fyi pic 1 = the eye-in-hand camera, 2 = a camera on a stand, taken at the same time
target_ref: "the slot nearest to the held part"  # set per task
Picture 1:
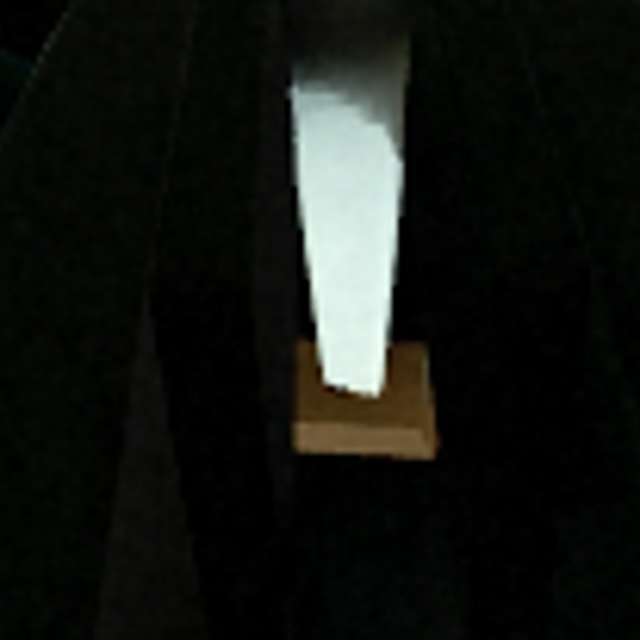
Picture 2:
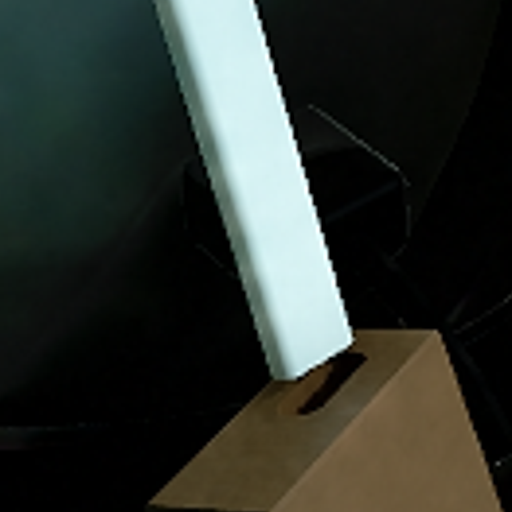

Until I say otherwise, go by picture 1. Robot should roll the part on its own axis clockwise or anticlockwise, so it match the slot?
anticlockwise

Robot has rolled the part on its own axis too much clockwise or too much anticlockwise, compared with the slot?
clockwise

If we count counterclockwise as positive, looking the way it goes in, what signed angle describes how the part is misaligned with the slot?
-11°

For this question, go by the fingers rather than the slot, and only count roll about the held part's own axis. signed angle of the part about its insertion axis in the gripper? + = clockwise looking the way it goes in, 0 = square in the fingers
+18°

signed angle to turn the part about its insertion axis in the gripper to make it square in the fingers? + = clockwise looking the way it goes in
-18°

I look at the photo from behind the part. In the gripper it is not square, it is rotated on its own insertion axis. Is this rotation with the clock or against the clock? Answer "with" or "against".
with

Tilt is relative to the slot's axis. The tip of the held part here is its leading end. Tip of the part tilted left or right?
Left

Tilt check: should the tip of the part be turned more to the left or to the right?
right

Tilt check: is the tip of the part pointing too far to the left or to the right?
left
